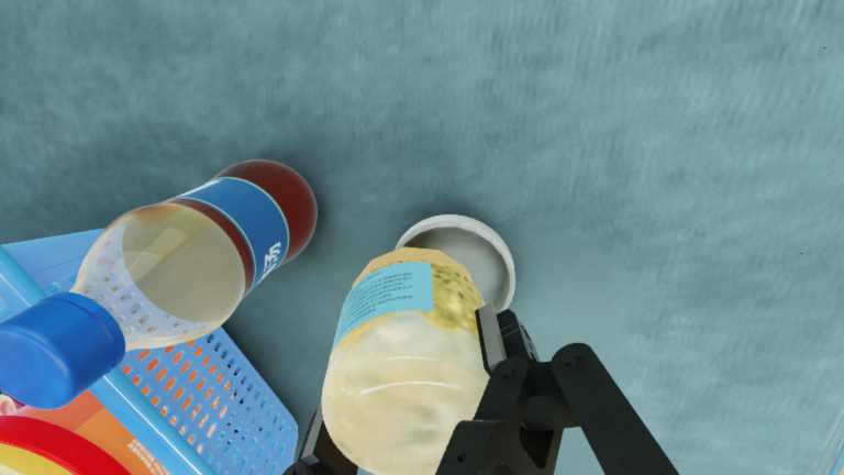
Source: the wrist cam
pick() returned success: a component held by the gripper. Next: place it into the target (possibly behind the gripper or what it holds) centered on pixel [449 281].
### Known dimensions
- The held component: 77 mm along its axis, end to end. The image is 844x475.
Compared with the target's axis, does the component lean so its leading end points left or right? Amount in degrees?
10° left
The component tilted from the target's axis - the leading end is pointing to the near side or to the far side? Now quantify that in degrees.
1° to the near side
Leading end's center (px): [414, 303]
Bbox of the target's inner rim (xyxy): [392, 226, 509, 332]
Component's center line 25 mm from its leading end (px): [414, 335]
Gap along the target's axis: 26.8 mm
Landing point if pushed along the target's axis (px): [422, 278]
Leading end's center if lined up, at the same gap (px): [444, 307]
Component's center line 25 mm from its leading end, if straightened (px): [404, 332]
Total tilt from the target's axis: 11°
